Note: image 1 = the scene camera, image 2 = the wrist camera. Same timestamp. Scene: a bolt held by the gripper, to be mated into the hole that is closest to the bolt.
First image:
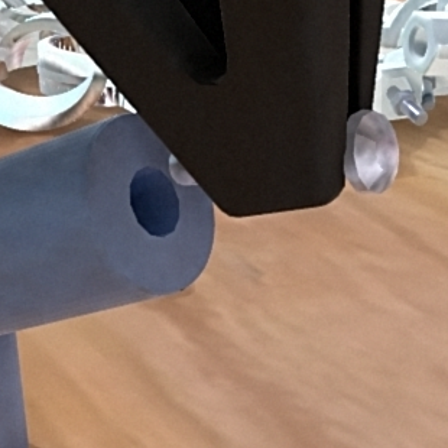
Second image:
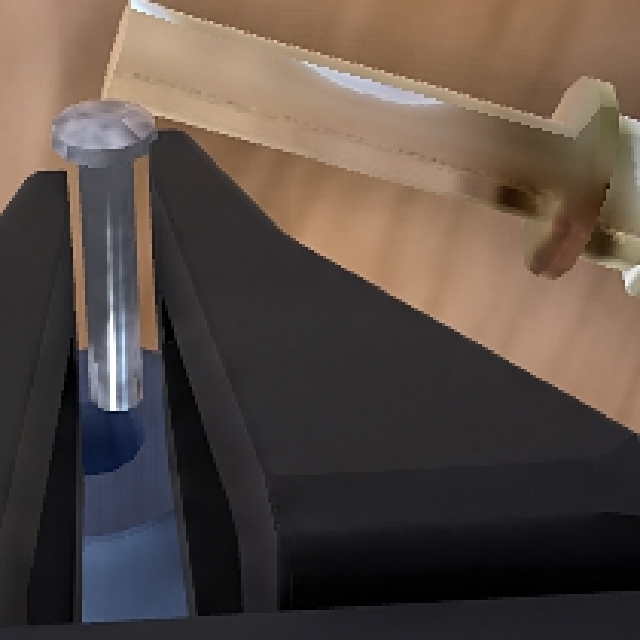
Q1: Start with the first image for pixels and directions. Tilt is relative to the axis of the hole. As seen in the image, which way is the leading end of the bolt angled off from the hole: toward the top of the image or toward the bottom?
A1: top

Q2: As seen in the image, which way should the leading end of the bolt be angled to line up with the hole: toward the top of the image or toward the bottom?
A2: bottom

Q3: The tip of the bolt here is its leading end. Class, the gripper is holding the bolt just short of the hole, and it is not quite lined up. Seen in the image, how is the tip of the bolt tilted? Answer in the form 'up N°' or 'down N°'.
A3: up 10°

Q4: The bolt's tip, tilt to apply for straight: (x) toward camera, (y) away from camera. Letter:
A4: x

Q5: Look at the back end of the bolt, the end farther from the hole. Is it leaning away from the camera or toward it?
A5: Toward it

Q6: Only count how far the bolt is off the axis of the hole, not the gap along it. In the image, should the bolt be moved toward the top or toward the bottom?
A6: Bottom

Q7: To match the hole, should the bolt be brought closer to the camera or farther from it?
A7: Farther

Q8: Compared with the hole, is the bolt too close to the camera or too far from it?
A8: Too close

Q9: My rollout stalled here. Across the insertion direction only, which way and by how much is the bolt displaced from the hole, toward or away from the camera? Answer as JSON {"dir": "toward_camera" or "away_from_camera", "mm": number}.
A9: {"dir": "toward_camera", "mm": 3.5}
